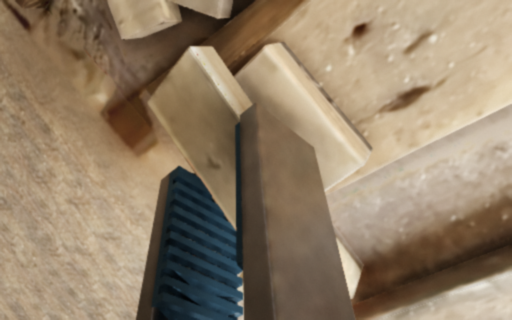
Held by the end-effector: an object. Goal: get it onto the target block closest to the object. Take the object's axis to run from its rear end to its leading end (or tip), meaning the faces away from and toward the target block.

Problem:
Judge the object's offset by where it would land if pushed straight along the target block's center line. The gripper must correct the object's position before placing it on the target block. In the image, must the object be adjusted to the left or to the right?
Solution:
To the right
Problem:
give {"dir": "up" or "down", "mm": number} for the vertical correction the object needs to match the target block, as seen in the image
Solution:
{"dir": "up", "mm": 5}
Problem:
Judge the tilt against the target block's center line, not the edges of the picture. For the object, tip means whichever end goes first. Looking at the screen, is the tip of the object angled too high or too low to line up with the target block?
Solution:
Too low
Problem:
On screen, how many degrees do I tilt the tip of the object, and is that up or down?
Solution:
5°, up
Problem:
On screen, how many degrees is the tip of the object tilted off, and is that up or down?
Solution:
5°, down
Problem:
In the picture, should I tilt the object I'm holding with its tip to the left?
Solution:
Yes
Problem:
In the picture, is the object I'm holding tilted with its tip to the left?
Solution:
No
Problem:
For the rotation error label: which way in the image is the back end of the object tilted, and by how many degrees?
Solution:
Left, 2°
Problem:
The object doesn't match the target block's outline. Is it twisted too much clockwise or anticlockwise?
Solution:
clockwise
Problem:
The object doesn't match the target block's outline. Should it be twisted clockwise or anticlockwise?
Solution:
anticlockwise
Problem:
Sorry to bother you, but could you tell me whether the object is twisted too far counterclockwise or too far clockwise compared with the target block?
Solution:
Clockwise
